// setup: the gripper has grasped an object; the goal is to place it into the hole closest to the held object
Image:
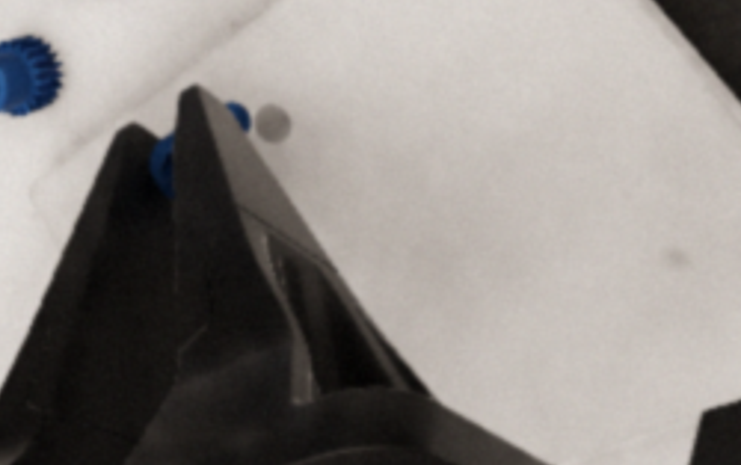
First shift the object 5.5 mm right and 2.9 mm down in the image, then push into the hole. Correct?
No. Tilt the object's tail end 3° left and 3° up in the image, pivoting on its leading end. Then make that move, and guide it straight in.
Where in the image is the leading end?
x=234, y=119
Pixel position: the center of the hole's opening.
x=272, y=124
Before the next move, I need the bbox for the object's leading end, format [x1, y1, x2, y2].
[216, 101, 251, 137]
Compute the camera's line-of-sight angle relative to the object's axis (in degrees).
28°
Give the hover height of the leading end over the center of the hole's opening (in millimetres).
9.1 mm
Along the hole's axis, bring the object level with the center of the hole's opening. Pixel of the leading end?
x=249, y=108
